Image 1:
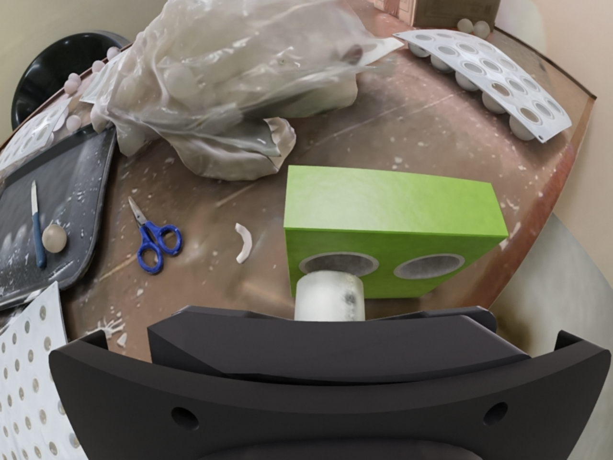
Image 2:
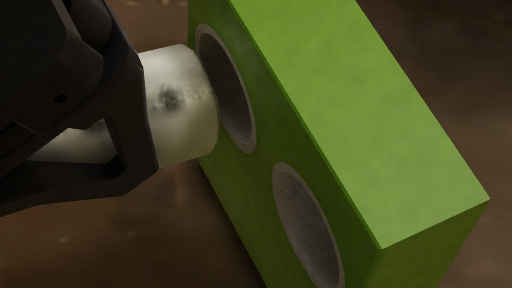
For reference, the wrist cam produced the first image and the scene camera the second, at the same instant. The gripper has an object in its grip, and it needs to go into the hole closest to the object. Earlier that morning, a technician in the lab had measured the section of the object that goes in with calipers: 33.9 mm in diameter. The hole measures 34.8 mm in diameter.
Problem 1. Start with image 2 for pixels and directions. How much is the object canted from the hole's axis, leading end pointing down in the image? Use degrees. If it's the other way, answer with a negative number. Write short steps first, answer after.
Leading end at (196, 98)
30 mm back along its center line: (101, 122)
If it were straight, that would be at (102, 135)
The difference has a component of 11.5 px up in the image
At about 3.48 px/mm, that's 11.5 / 3.48 = 3.3 mm
Its rear end leans asin(3.3 / 30) = 6° that way, so its leading end points down in the image
Answer: 6
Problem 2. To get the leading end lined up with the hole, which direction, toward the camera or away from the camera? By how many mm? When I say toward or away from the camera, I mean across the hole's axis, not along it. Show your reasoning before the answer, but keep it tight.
Image 2: leading end at (196, 98), hole at (224, 89)
Image 1: leading end at (329, 284), hole at (338, 267)
Let g be the gap along the axis, d the offset away from image 2's camera, and s the offset downward in image 2
s ≈ -0.5 mm
In image 2 it looks 8.9 mm out along the axis: 0.96 g + 0.27 d = 8.9
In image 1 it looks -4.8 mm across the axis (right is positive): -0.61 d + 0.79 s = -4.8
Solving: g = 7.2 mm, d = 7.2 mm
Answer: toward, 7.2 mm
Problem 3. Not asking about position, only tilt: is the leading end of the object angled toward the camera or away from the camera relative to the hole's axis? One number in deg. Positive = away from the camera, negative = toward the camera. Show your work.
Leading end at (196, 98)
30 mm back along its center line: (101, 122)
If it were straight, that would be at (102, 135)
The difference has a component of 2.2 px toward the camera
At about 0.52 px/mm, that's 2.2 / 0.52 = 4.2 mm
Its rear end leans asin(4.2 / 30) = 8° that way, so its leading end points away from the camera
Answer: 8
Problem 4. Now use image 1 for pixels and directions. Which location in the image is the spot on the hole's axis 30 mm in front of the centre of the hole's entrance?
(339, 326)
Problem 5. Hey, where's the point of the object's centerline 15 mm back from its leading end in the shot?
(329, 311)
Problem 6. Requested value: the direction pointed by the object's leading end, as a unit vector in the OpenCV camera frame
[0.05, -0.79, 0.61]
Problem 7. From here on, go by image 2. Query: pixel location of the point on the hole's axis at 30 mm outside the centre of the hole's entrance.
(130, 126)
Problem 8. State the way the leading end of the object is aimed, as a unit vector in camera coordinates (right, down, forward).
[0.87, -0.25, 0.42]
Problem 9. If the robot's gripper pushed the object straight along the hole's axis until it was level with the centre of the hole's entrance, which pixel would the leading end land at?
(218, 90)
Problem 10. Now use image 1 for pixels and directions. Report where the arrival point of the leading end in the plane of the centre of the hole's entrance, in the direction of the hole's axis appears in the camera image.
(329, 271)
